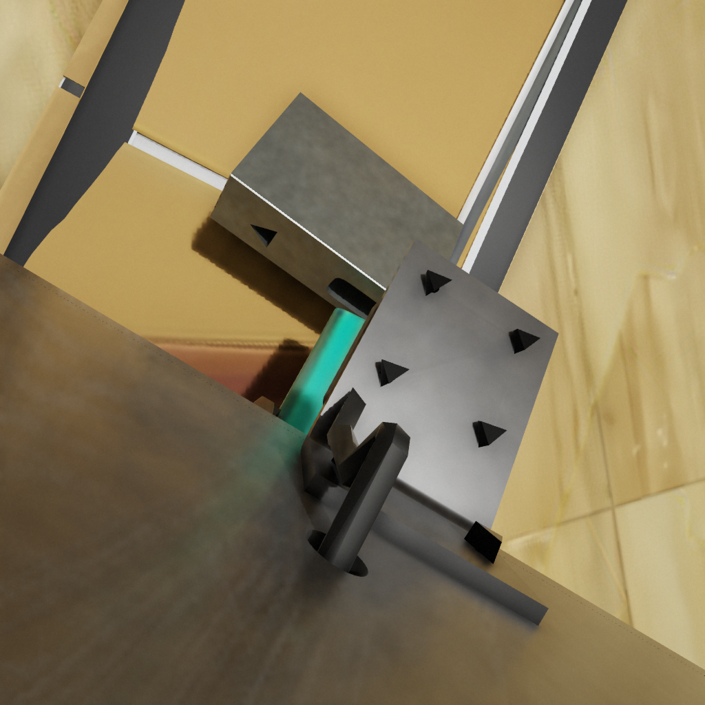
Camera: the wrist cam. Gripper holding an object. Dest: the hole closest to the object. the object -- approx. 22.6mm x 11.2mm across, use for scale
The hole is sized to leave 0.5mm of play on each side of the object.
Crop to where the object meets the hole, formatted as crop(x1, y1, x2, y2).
crop(240, 230, 480, 470)
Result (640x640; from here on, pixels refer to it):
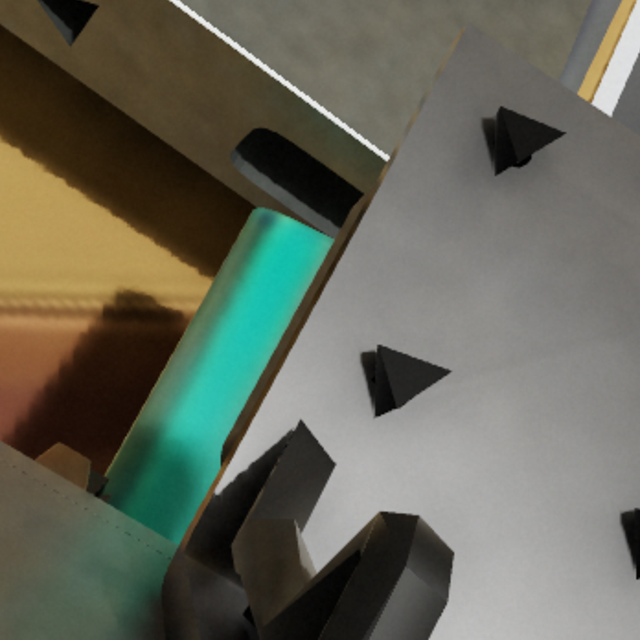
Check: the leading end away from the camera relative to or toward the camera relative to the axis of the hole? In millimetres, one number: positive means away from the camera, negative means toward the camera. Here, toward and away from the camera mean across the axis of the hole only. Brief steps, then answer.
Leading end at [326, 253], hole at [310, 190]
Gap along the axis ≈ 9.6 mm
Pushed straight in, it lands at [351, 202]
Its miss has a component of 7.8 px toward the camera
Scale that way ≈ 4.57 px/mm
Offset = 7.8 / 4.57 = 1.7 mm
=> -1.7
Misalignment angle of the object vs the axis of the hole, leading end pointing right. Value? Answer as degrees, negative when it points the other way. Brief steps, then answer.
Leading end at [326, 253]
30 mm back along its center line: [237, 430]
If it were straight, that would be at [238, 432]
The difference has a component of 2.3 px left
At about 8.28 px/mm, that's 2.3 / 8.28 = 0.3 mm
Its tail end leans asin(0.3 / 30) = 1° that way, so its leading end points right
=> 1
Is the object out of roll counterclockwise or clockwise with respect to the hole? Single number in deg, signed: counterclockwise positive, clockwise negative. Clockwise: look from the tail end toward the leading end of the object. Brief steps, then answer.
Across its leading end, its midline runs from [254, 215] to [398, 290]
Matched to the hole, that would run from [261, 206] to [390, 299]
So it's rolled about 14° counterclockwise
=> 14
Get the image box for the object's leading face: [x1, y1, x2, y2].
[244, 193, 412, 310]
